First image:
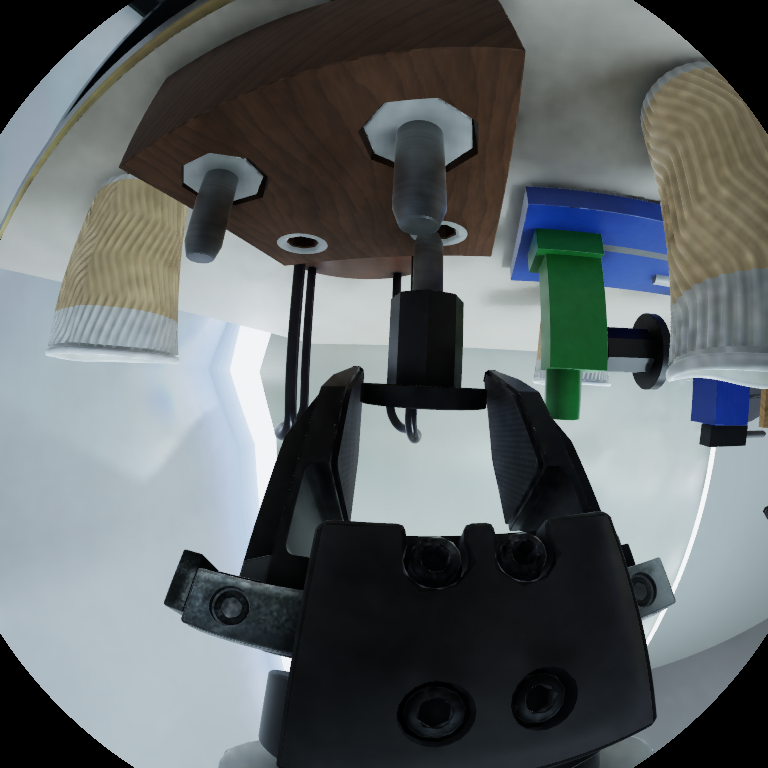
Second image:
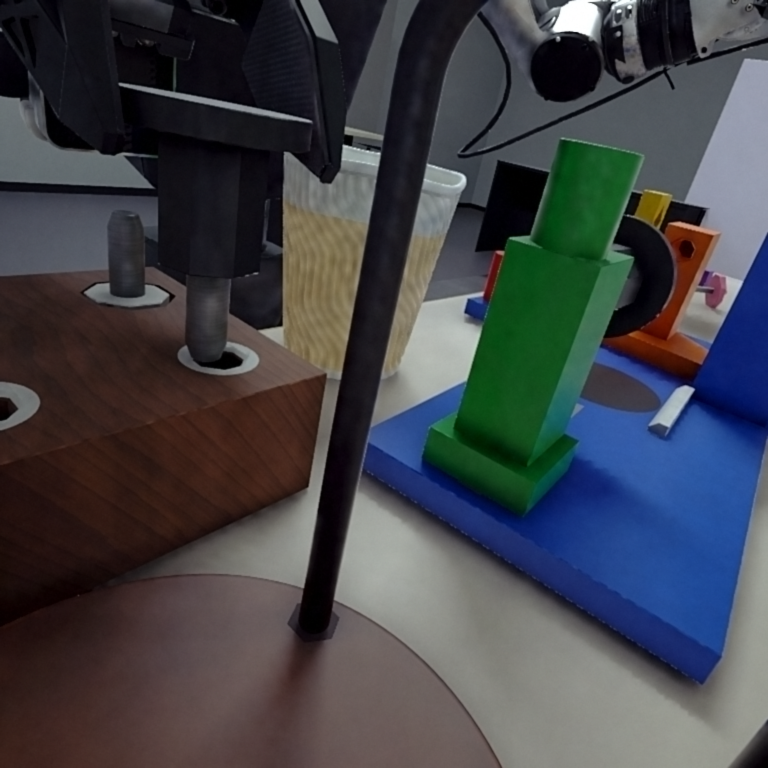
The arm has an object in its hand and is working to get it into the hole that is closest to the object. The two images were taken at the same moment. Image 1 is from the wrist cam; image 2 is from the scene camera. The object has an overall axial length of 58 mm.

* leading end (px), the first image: (428, 234)
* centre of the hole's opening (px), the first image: (438, 234)
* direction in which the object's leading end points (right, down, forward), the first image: [0.05, -1.00, 0.00]
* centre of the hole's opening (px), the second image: (219, 356)
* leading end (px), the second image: (205, 356)
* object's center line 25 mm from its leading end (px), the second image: (209, 259)
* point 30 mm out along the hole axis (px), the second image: (226, 240)
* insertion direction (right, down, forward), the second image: [-0.19, 0.88, 0.44]
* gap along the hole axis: 0.5 mm
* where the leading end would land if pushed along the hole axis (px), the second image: (205, 357)
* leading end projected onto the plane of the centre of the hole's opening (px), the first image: (428, 233)

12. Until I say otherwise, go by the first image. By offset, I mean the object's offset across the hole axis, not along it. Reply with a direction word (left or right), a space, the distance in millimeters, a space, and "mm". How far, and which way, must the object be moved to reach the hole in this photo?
right 3.5 mm

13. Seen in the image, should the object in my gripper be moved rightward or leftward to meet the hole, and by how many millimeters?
Rightward, 3.5 mm

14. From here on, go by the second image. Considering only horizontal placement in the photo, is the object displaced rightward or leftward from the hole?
It's displaced leftward.

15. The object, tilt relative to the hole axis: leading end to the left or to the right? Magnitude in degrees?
0 degrees
